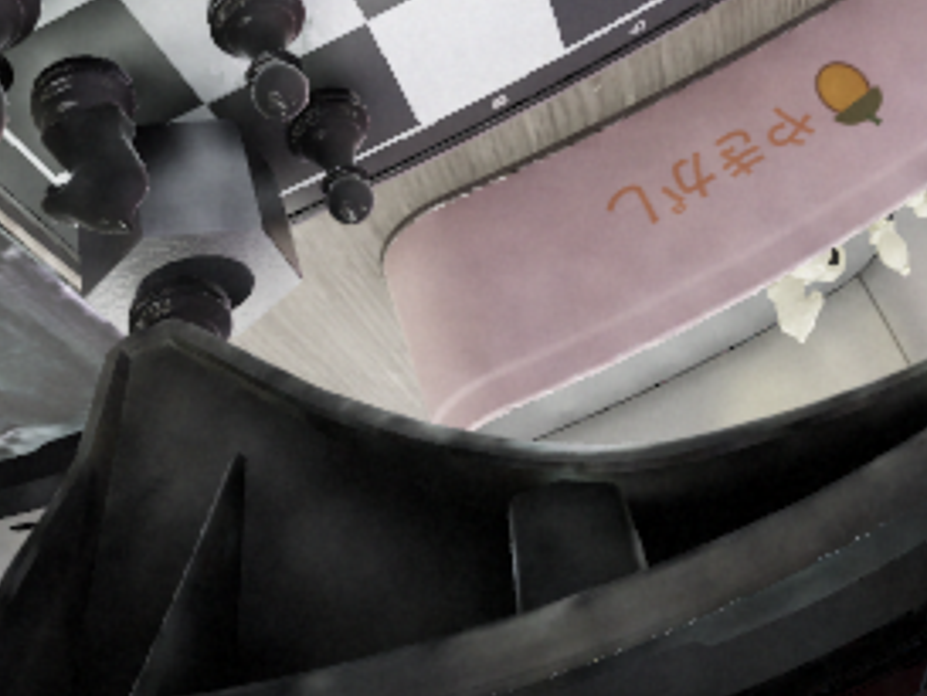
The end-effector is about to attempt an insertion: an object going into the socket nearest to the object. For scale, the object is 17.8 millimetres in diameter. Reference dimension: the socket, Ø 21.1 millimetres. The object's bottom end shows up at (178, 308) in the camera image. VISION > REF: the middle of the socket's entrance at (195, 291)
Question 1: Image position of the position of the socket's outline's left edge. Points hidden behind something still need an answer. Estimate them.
(135, 301)

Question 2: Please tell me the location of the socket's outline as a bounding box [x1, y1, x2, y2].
[135, 255, 254, 323]

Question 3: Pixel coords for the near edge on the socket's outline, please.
(190, 256)

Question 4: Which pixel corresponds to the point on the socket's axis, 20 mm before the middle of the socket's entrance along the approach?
(211, 390)

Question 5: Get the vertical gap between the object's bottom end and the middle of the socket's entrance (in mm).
4

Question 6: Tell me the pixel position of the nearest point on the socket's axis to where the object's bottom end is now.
(198, 307)

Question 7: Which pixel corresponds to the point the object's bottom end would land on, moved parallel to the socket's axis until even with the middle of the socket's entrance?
(176, 292)

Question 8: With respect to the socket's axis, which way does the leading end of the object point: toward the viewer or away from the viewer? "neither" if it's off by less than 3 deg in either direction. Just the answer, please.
Away

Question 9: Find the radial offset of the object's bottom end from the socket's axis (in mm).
3
